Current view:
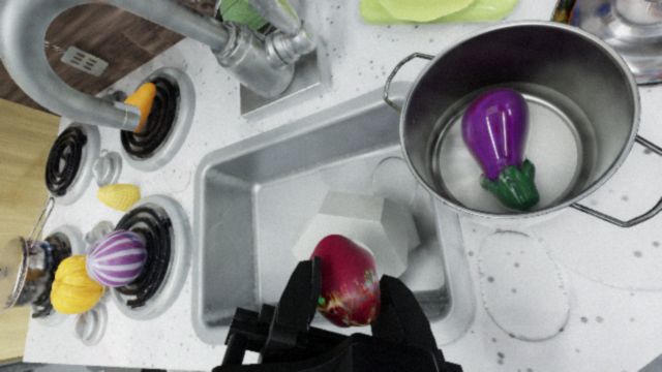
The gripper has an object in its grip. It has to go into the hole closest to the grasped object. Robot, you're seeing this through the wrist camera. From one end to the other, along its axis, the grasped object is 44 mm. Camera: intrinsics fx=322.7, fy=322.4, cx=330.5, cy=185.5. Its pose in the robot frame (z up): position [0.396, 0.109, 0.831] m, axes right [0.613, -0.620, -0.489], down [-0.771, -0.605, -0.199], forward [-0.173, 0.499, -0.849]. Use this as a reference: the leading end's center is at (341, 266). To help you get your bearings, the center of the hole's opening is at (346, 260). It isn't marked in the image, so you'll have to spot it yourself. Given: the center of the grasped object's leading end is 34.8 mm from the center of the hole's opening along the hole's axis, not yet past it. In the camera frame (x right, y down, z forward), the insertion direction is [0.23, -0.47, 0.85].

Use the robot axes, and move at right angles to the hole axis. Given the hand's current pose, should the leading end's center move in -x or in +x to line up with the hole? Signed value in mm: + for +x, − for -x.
-21.0

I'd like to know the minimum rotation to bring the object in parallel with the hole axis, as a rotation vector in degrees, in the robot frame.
[-5, -13, -13]

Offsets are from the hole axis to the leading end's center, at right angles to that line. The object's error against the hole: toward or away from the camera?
Toward

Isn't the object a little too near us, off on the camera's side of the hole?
Yes

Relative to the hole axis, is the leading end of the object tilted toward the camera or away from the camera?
Away

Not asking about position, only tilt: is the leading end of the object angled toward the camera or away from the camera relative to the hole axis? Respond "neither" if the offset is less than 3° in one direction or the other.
Away

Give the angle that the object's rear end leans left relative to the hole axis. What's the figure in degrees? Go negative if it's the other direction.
-13

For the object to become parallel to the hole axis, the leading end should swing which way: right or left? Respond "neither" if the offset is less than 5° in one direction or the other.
Right
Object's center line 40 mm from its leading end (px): (347, 313)
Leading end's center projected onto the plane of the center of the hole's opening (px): (351, 231)
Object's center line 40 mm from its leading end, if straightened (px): (324, 323)
